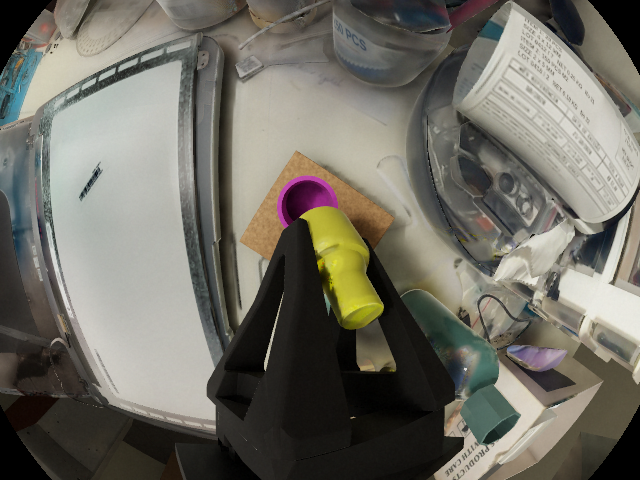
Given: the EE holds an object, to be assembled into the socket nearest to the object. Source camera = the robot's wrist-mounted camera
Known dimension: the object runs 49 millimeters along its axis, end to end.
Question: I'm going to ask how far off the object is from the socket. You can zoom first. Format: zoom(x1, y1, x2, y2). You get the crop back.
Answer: zoom(190, 140, 390, 340)
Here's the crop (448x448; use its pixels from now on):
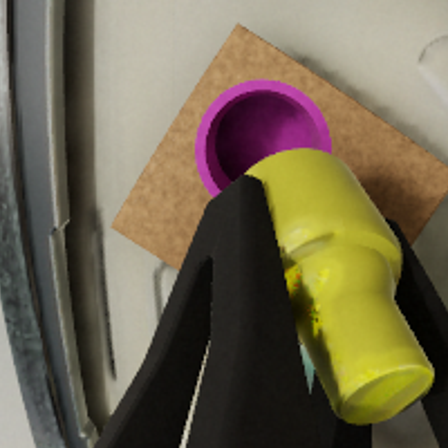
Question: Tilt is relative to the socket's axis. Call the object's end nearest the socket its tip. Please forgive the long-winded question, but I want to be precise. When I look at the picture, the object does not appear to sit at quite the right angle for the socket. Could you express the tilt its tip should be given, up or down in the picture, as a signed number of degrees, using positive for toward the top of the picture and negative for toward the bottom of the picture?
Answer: -25.7°
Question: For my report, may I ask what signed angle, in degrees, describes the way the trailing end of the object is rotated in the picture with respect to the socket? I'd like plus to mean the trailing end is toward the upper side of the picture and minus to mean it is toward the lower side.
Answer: -25.7°
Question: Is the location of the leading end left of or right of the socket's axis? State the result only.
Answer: Right
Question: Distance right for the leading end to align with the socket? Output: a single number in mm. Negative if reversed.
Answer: -5.7
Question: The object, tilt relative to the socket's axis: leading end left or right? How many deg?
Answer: Left, 14.1°
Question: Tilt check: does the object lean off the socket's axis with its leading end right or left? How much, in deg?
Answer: Left, 14.1°
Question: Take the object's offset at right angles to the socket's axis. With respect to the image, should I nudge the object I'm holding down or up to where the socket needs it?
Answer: up
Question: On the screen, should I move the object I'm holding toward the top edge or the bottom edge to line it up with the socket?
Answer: top
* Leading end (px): (290, 207)
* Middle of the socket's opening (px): (262, 150)
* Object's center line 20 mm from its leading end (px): (322, 271)
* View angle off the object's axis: 39.4°
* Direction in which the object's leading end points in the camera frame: [-0.29, -0.59, 0.76]
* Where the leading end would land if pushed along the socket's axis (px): (285, 190)
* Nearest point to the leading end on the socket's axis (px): (262, 157)
